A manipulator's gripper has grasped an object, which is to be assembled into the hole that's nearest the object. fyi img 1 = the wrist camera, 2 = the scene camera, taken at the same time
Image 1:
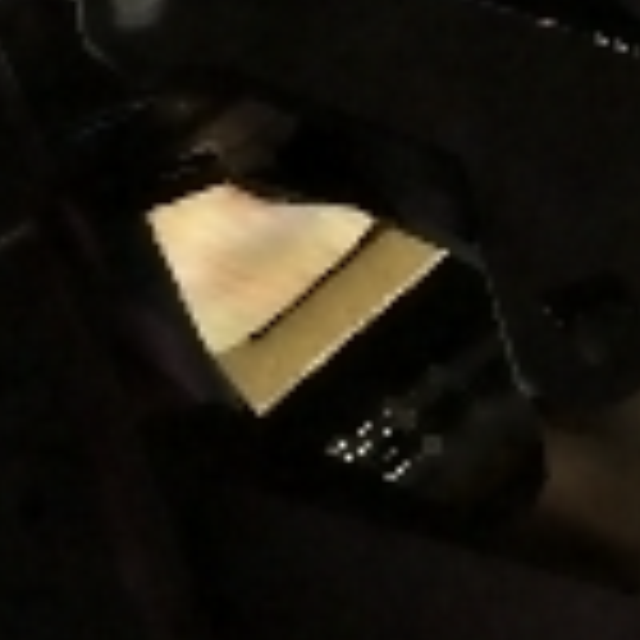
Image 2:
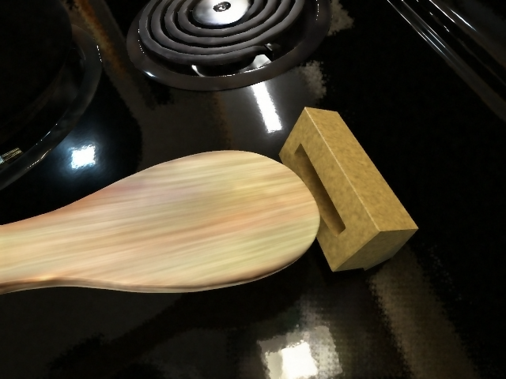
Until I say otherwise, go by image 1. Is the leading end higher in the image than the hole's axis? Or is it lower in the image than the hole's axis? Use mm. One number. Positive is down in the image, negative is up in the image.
5
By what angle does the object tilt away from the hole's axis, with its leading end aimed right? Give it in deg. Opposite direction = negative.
9
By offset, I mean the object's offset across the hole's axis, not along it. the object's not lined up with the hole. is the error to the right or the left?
to the left
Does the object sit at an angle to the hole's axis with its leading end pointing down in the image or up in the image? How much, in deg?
0 deg
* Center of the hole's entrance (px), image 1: [316, 263]
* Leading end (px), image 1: [305, 279]
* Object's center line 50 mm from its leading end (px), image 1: [260, 258]
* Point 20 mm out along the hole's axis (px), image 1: [313, 254]
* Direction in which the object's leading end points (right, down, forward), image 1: [0.20, 0.29, 0.94]
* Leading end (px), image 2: [308, 193]
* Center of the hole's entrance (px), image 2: [315, 188]
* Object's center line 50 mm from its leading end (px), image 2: [201, 215]
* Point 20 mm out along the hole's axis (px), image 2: [279, 187]
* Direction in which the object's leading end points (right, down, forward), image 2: [0.89, -0.16, 0.43]
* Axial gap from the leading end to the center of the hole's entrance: 8 mm
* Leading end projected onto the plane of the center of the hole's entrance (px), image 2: [321, 193]
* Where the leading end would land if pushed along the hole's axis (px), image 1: [306, 282]
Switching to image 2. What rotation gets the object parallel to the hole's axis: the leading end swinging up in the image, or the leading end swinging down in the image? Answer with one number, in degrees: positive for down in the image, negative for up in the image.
9
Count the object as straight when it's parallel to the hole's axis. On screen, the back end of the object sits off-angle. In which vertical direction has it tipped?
Down
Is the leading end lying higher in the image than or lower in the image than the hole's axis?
Lower
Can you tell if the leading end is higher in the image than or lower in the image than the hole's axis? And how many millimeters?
Lower, 3 mm
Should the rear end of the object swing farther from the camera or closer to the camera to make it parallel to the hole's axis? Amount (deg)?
0 deg
